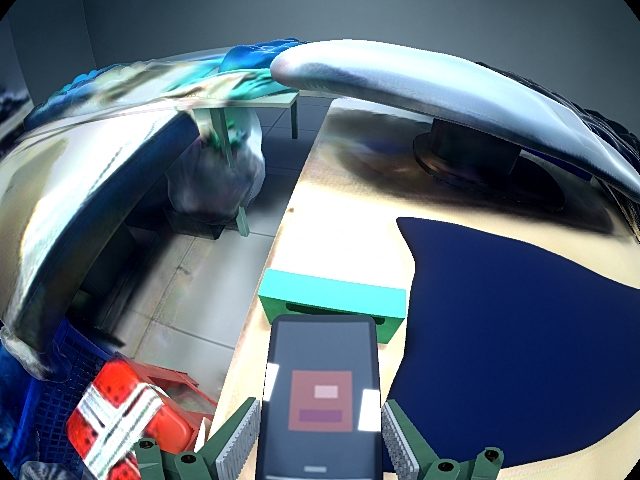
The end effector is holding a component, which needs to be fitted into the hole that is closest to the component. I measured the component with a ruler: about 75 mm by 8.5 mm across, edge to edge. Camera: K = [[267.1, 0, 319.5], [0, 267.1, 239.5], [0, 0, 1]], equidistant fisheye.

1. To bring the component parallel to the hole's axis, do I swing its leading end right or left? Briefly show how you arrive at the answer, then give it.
Leading end at (323, 315)
50 mm back along its center line: (321, 382)
If it were straight, that would be at (310, 381)
The difference has a component of 11.7 px right
At about 1.54 px/mm, that's 11.7 / 1.54 = 7.6 mm
Its back end leans asin(7.6 / 50) = 9° that way, so its leading end points left
Answer: Right

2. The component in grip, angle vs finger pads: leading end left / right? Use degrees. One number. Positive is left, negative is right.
0

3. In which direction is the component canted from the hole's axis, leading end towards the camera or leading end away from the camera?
Away

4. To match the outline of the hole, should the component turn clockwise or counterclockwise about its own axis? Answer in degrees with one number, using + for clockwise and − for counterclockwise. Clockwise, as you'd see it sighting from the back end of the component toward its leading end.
3

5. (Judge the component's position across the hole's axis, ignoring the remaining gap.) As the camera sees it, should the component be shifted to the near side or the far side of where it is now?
the far side

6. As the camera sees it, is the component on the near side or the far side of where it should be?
the near side

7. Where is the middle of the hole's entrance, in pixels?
(334, 314)

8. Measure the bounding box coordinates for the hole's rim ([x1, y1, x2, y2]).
[284, 302, 386, 325]

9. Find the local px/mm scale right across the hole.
1.3

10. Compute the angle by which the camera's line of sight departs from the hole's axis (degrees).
65°

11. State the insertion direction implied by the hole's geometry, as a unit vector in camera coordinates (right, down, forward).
[0.18, -0.74, 0.64]

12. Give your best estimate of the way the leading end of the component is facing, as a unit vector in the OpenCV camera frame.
[0.03, -0.72, 0.69]

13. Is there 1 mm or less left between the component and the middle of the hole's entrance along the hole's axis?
No

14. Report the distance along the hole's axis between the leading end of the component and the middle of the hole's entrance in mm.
9.1 mm

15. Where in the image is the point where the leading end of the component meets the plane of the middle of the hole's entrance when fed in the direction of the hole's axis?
(325, 305)
